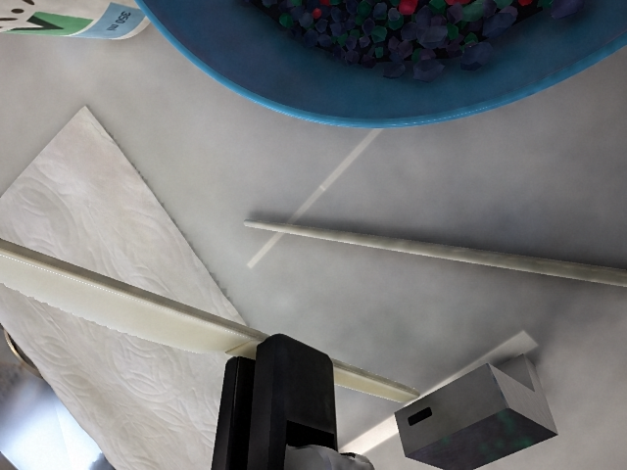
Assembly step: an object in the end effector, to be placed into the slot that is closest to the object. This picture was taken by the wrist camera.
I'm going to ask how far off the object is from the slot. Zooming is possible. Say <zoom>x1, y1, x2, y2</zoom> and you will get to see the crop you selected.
<zoom>350, 340, 460, 450</zoom>
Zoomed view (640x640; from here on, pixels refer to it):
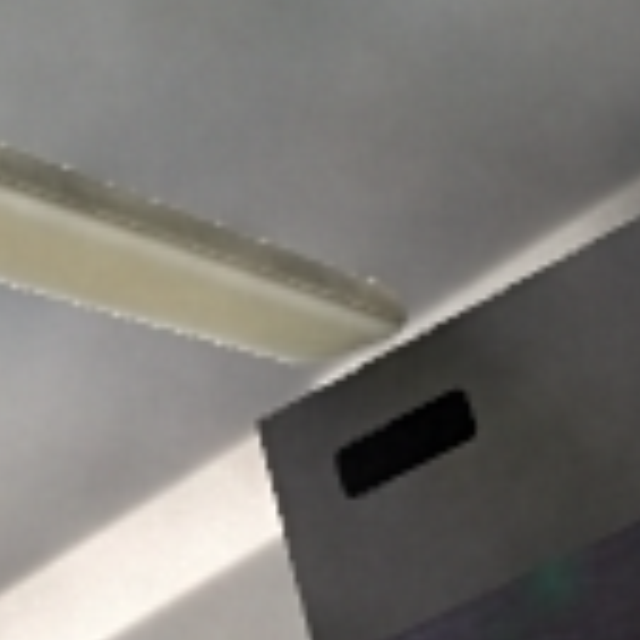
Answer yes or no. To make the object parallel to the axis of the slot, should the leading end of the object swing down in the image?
yes
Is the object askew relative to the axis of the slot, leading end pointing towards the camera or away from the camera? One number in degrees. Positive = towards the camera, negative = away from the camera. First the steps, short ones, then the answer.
If it were straight, the object would be seen about 39° from end-on
It's seen about 31° from end-on
Its back end leans 39 - 31 = 8° towards the camera, so its leading end points away from the camera
Answer: -8
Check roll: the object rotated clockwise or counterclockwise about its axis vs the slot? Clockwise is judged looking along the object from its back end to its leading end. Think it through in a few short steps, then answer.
Across its leading end, its midline runs from (354, 312) to (364, 351)
Matched to the slot, that would run from (352, 313) to (366, 350)
So it's rolled about 6° clockwise
Answer: clockwise
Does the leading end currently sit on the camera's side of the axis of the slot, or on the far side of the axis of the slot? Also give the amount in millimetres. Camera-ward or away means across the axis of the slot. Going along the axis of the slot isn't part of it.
far side, 5.3 mm
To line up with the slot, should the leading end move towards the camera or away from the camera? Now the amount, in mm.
towards, 5.3 mm
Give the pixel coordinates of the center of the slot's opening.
(404, 444)
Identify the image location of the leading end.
(359, 331)
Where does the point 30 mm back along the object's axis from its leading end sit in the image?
(86, 243)
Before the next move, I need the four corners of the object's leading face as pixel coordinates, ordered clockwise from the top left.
(300, 332), (409, 292), (420, 331), (309, 370)
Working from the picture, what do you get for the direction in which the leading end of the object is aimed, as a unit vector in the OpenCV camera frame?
[0.68, 0.42, 0.60]
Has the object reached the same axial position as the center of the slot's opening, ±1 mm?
yes
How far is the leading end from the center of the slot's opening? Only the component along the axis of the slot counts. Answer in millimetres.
0.7 mm
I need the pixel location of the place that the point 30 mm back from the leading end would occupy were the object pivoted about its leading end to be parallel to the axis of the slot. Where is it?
(52, 190)
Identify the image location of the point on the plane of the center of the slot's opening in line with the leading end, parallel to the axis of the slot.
(365, 334)
